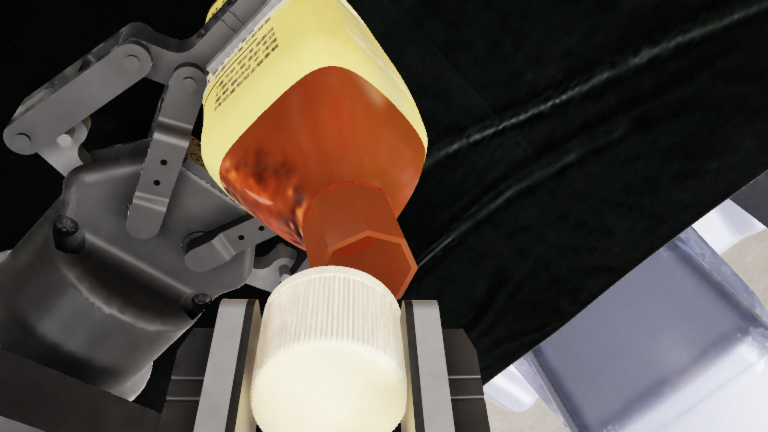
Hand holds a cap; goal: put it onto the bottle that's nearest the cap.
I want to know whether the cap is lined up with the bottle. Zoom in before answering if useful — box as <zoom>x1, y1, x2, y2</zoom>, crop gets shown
<zoom>160, 92, 500, 432</zoom>
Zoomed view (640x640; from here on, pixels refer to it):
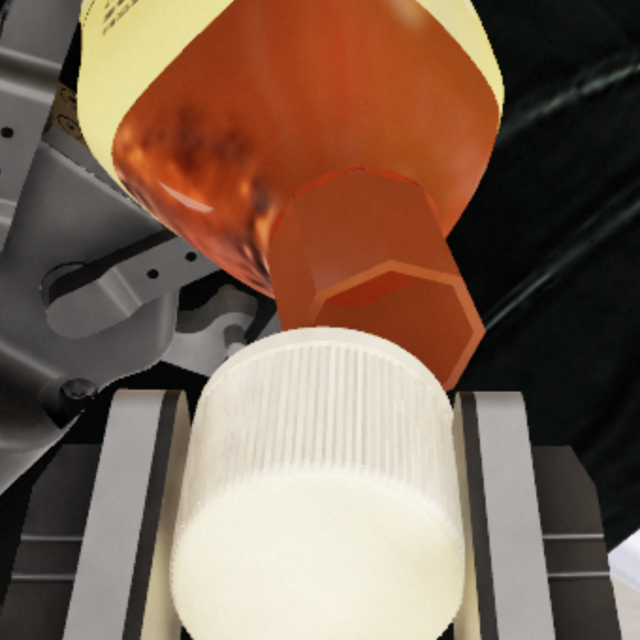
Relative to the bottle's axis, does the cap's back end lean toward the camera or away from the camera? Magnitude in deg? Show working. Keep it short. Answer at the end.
Leading end at [327, 433]
20 mm back along its center line: [321, 551]
If it were straight, that would be at [359, 564]
The difference has a component of 19.3 px toward the camera
At about 6.39 px/mm, that's 19.3 / 6.39 = 3.0 mm
Its back end leans asin(3.0 / 20) = 9° that way, so its leading end points away from the camera
Final answer: toward, 9°
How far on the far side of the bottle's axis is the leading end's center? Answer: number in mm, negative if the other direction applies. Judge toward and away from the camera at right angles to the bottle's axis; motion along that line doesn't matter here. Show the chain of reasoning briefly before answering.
Leading end at [327, 433], bottle at [389, 343]
Gap along the axis ≈ 7.2 mm
Pushed straight on, it lands at [317, 393]
Its miss has a component of 26.8 px away from the camera
Scale that way ≈ 6.13 px/mm
Offset = 26.8 / 6.13 = 4.4 mm
Final answer: 4.4
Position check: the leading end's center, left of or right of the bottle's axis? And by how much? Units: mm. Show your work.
Leading end at [327, 433], bottle at [389, 343]
Gap along the axis ≈ 7.2 mm
Pushed straight on, it lands at [317, 393]
Its miss has a component of 82.9 px left
Scale that way ≈ 8.19 px/mm
Offset = 82.9 / 8.19 = 10.1 mm
Final answer: left, 10.1 mm
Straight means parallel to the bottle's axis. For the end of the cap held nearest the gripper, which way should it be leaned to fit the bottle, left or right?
right
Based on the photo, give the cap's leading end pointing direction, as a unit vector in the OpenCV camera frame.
[-0.04, -0.46, 0.89]
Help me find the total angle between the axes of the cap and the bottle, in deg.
13°
